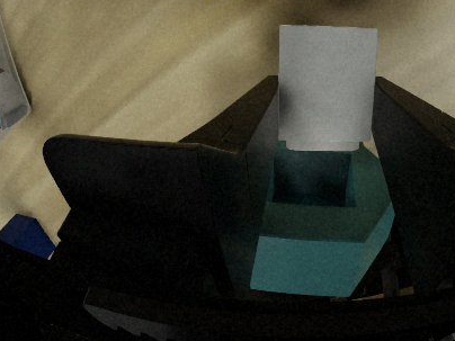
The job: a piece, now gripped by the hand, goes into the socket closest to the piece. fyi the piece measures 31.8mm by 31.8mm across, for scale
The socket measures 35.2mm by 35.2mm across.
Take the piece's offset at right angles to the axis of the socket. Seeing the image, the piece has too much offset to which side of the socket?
The right

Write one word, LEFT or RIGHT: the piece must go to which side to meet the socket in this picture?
LEFT

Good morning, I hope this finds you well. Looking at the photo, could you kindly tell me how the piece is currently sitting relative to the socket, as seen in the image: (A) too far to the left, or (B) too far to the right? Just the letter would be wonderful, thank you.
B

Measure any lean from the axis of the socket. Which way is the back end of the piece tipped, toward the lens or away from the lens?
Away from the lens

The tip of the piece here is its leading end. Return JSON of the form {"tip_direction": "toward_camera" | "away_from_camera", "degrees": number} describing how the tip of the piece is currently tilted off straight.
{"tip_direction": "toward_camera", "degrees": 11.3}

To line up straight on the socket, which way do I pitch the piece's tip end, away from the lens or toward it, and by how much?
Away from the lens, 11.3°

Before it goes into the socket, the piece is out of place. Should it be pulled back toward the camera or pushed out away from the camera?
Pulled back

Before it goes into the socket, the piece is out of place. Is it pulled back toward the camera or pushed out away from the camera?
Pushed out

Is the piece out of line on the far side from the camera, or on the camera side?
On the far side from the camera, 4 mm.

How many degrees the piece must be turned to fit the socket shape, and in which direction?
4.7° clockwise
